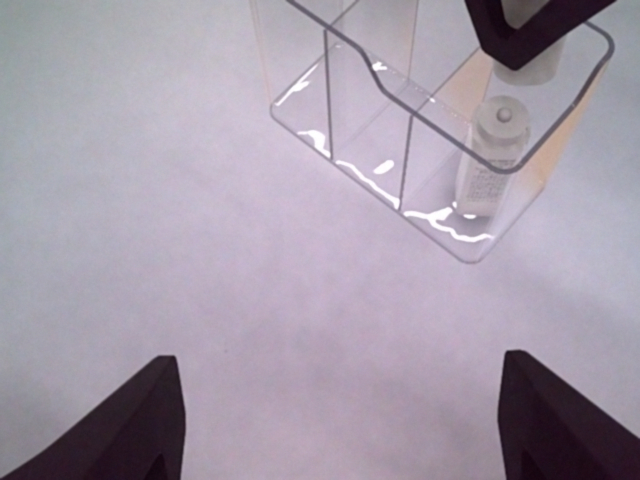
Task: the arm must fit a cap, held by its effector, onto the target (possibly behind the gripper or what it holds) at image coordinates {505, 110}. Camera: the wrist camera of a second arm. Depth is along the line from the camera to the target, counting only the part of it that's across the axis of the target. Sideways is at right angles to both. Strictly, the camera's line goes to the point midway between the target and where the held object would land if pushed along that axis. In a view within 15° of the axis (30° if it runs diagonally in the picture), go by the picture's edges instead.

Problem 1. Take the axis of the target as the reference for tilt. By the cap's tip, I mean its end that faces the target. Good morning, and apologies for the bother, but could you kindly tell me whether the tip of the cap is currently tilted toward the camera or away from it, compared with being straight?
Toward

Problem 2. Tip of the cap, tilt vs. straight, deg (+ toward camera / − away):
3°

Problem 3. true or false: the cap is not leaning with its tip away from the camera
true

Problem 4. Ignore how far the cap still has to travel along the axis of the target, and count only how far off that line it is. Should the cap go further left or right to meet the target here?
left

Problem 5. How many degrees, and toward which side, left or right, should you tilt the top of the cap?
6 degrees, right

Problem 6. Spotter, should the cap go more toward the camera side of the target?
Yes

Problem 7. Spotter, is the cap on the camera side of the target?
No
